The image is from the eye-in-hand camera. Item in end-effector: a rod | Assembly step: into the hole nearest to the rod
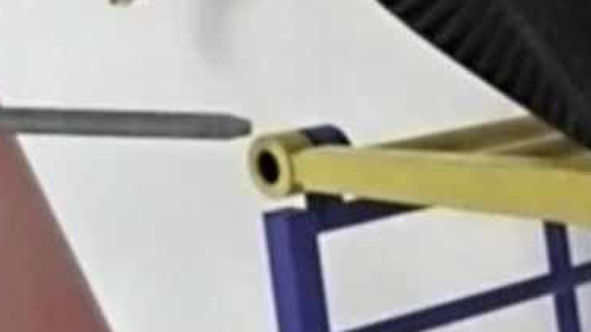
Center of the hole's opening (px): (267, 167)
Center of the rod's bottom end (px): (250, 127)
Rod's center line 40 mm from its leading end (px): (61, 121)
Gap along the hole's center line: 0.32 cm
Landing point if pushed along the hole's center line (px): (262, 125)
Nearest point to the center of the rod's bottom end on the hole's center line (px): (255, 169)
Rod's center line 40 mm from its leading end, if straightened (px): (84, 157)
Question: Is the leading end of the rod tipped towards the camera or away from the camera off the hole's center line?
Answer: Towards
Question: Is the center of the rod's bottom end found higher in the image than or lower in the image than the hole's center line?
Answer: Higher
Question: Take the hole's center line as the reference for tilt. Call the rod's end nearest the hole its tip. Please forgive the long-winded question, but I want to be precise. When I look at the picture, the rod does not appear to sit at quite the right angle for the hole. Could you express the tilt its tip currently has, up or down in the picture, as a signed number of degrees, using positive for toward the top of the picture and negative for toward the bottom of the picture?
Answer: -13°
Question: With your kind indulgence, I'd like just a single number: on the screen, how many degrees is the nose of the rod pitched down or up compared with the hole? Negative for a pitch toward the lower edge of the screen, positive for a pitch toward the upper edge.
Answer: -13°
